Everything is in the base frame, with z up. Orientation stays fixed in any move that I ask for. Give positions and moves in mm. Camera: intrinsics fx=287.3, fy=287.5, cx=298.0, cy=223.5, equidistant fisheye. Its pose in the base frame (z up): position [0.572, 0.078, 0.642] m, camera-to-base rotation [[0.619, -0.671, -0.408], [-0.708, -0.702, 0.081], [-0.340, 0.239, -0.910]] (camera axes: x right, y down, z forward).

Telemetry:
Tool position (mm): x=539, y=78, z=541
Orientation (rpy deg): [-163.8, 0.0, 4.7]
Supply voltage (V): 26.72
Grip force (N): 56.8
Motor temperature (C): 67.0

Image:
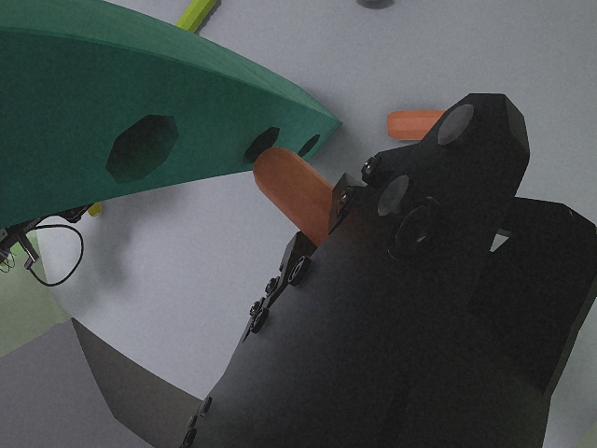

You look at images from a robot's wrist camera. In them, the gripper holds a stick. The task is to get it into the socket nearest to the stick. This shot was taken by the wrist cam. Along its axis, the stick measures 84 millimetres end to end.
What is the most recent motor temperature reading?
67.0 C
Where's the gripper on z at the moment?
541
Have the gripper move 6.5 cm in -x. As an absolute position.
x=474, y=78, z=541
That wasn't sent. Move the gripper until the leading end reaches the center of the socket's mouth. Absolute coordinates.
x=541, y=85, z=536
